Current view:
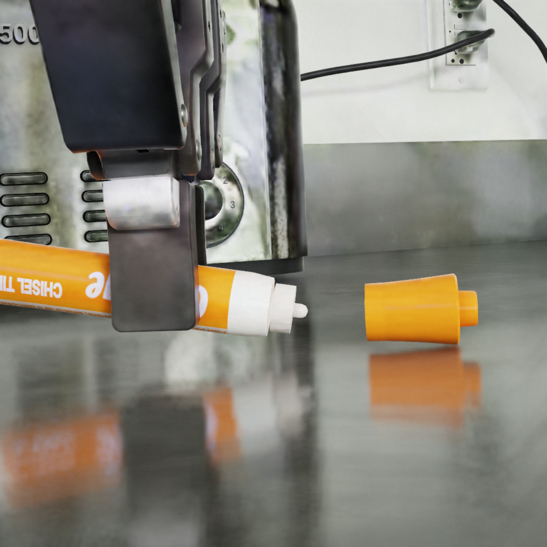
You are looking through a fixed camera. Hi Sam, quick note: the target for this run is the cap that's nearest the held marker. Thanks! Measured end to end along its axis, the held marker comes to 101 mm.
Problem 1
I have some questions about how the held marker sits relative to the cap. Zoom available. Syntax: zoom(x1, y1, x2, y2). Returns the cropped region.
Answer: zoom(180, 210, 460, 490)
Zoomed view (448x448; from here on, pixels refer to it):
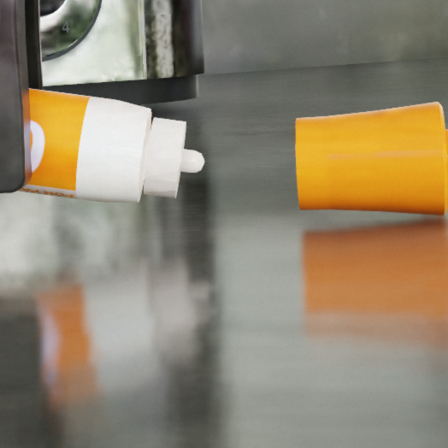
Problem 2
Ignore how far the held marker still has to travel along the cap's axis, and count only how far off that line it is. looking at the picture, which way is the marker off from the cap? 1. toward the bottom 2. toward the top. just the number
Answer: 2
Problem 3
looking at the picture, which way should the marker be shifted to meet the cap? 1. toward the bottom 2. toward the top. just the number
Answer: 1
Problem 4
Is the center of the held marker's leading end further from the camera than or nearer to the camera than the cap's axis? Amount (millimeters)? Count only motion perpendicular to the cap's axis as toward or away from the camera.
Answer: Unclear from this view: probably between 11.0 mm nearer and 3.0 mm further. I'd look again from closer, or from another side.
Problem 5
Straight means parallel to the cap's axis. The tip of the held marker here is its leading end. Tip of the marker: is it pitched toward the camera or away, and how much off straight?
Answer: Away, 6°
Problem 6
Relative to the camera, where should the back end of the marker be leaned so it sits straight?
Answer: Away from the camera
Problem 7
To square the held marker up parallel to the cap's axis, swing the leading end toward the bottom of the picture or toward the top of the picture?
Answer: up
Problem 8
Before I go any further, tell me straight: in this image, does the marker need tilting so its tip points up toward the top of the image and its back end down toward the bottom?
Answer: Yes
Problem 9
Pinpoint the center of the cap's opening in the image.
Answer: (298, 163)
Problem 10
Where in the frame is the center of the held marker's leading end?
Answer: (204, 163)
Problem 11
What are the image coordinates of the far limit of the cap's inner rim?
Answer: (300, 163)
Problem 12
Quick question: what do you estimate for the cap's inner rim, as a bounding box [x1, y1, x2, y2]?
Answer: [295, 122, 301, 205]
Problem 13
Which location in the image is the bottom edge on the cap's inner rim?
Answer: (300, 205)
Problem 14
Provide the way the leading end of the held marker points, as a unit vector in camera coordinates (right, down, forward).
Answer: [0.99, 0.13, -0.06]
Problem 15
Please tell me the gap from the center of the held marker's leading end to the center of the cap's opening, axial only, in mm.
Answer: 15.1 mm
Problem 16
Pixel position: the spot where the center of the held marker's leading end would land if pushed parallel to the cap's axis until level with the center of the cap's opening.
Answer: (296, 159)
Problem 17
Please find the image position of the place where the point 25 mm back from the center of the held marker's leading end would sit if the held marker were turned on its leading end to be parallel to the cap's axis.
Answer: (56, 169)
